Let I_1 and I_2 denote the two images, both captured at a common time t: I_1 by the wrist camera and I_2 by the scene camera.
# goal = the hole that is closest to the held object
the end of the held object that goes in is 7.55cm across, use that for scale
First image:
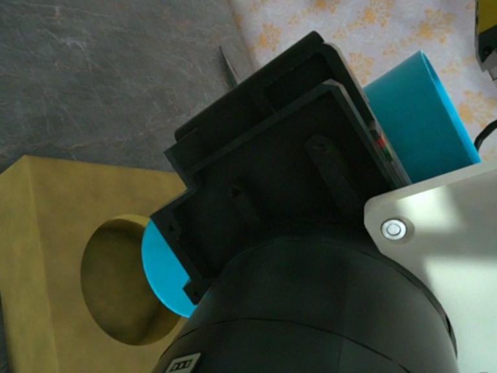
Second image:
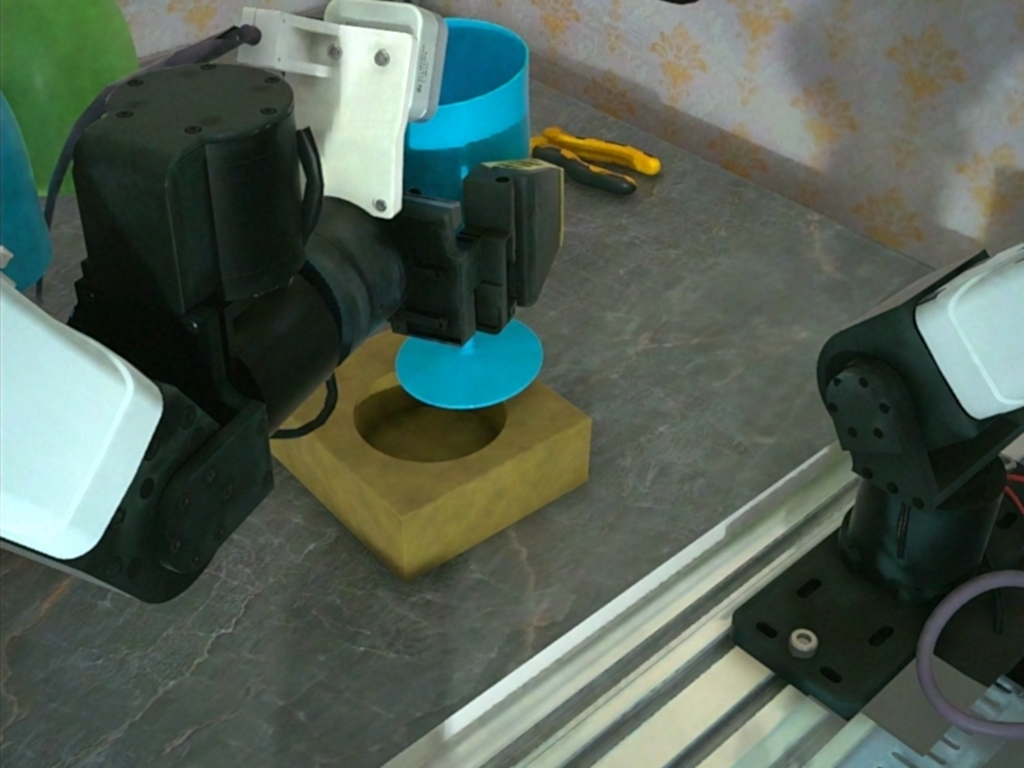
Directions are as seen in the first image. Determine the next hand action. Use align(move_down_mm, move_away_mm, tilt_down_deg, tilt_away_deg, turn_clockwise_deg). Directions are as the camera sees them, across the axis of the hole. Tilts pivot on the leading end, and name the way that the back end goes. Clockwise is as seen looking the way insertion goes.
align(0.3, -27.8, 1, 6, 0)
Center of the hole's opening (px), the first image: (141, 275)
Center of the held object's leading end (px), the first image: (192, 256)
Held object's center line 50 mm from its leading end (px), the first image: (248, 234)
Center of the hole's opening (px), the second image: (430, 411)
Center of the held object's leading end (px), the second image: (469, 359)
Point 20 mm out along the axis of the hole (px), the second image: (429, 380)
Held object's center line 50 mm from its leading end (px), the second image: (459, 280)
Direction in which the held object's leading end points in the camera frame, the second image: [0.07, 0.75, 0.65]
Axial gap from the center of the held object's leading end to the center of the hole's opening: 1.8 cm
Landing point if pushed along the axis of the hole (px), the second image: (469, 387)
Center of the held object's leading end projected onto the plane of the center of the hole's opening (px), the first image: (172, 263)

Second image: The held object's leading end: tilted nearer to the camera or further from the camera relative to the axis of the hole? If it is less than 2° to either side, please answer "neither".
Further

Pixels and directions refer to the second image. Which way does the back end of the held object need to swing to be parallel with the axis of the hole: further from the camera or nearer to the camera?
Further
